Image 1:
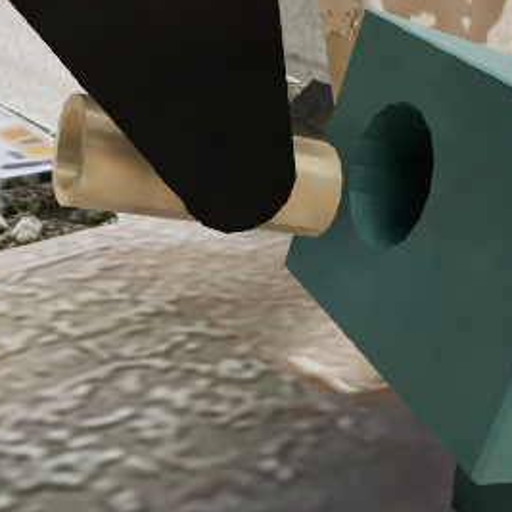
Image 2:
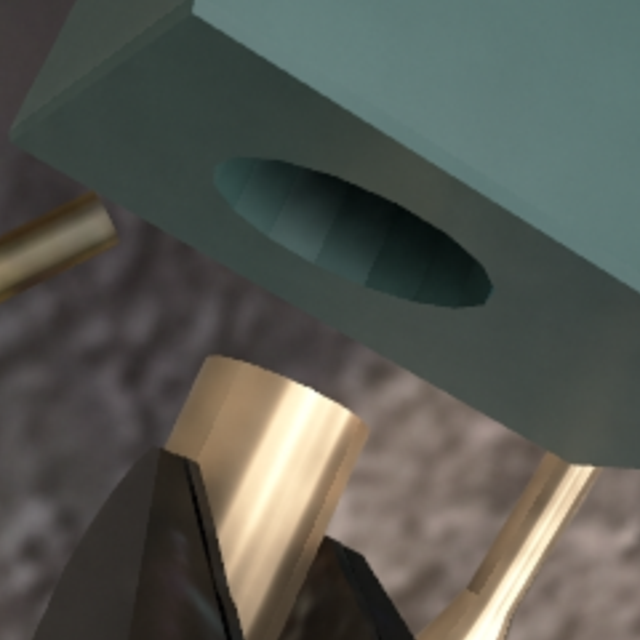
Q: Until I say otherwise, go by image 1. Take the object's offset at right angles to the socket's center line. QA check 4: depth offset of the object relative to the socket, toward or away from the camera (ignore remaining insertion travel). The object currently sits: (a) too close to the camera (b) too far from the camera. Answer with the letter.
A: a
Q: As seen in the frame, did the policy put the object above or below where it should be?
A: Below
